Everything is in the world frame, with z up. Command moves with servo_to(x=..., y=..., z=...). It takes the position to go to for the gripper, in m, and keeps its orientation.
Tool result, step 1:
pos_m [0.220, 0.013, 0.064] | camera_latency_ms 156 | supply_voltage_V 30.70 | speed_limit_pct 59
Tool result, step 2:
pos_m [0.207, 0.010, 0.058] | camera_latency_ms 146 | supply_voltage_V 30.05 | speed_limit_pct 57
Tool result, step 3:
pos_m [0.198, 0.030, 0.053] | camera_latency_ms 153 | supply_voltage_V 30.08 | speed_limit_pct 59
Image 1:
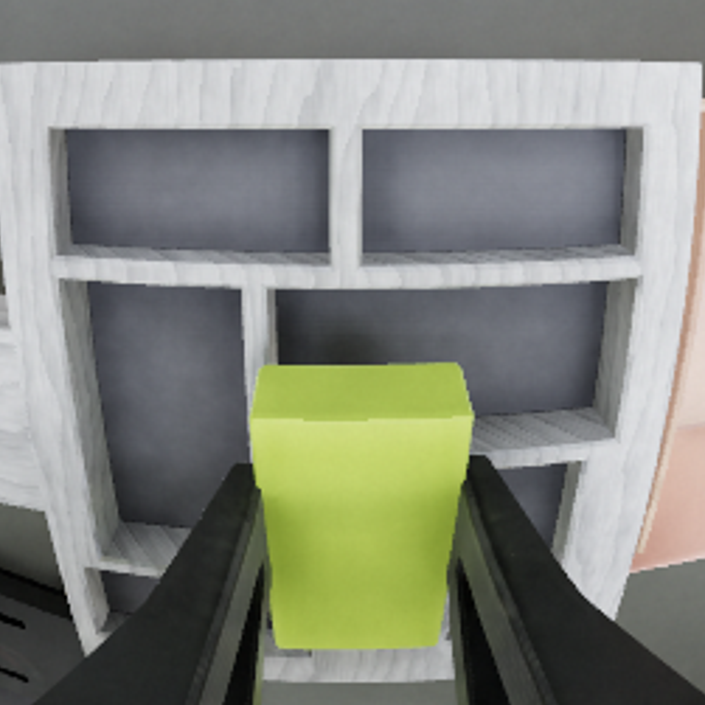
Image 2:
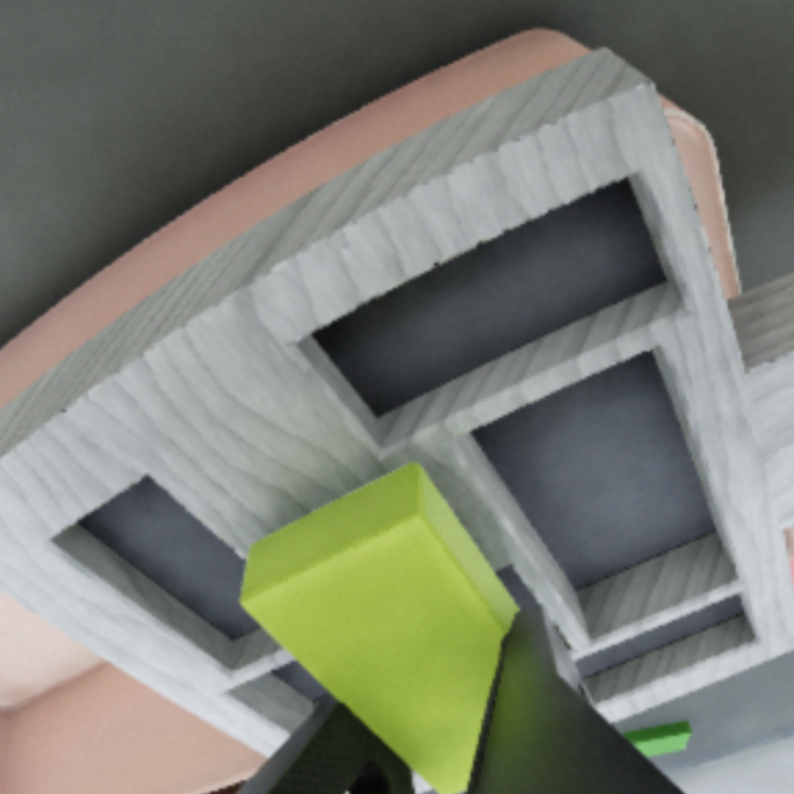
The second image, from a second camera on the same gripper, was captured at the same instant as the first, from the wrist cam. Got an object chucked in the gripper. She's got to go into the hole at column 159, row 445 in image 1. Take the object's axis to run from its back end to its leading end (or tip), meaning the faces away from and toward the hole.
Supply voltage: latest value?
30.08 V

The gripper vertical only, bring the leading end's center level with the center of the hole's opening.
servo_to(x=0.198, y=0.030, z=0.046)

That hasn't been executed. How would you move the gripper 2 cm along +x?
servo_to(x=0.218, y=0.030, z=0.053)

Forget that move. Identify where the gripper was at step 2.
[0.207, 0.010, 0.058]
